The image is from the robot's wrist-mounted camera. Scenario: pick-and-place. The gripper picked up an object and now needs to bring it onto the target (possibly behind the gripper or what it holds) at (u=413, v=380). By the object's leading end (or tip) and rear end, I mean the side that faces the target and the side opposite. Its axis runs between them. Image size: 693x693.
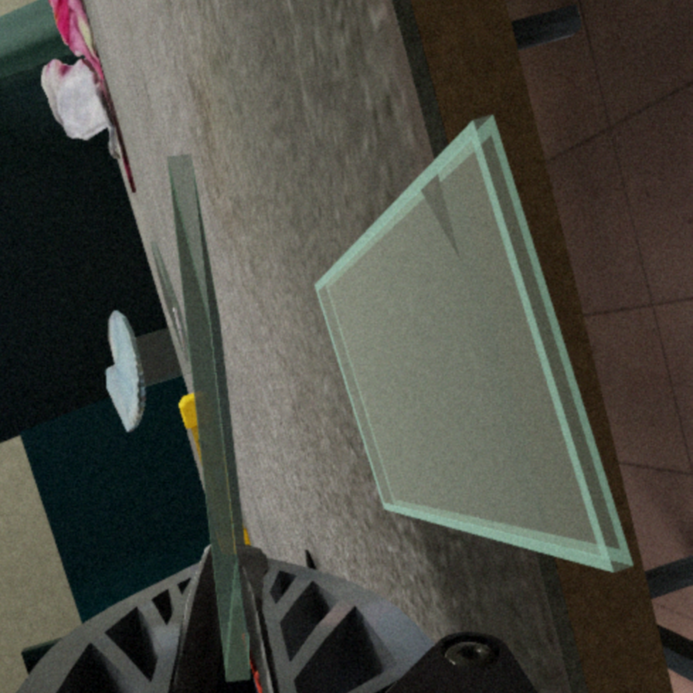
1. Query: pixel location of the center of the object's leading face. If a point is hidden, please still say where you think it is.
(229, 433)
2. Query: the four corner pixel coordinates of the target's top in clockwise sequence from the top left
(477, 111), (613, 574), (382, 509), (314, 283)
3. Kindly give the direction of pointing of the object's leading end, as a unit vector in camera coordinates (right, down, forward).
[0.99, -0.11, 0.00]
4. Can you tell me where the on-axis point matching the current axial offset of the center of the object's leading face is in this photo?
(228, 437)
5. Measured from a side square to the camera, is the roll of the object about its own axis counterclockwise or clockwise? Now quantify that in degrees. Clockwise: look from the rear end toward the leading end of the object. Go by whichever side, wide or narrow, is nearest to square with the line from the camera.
Counterclockwise, 2 degrees
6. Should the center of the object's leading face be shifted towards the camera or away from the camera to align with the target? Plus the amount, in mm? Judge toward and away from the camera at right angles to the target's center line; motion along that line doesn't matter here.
Away, 6.6 mm
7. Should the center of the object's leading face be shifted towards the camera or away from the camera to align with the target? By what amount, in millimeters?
Away, 6.6 mm
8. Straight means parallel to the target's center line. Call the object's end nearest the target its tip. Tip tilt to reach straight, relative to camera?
6° away from the camera.
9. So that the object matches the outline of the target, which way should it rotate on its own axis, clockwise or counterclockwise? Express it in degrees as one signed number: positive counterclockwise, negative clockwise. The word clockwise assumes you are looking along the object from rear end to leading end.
-2
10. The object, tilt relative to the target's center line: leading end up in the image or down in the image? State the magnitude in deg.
Down, 11 degrees
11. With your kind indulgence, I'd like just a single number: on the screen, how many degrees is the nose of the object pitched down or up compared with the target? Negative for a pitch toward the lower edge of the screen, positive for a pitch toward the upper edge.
-11°
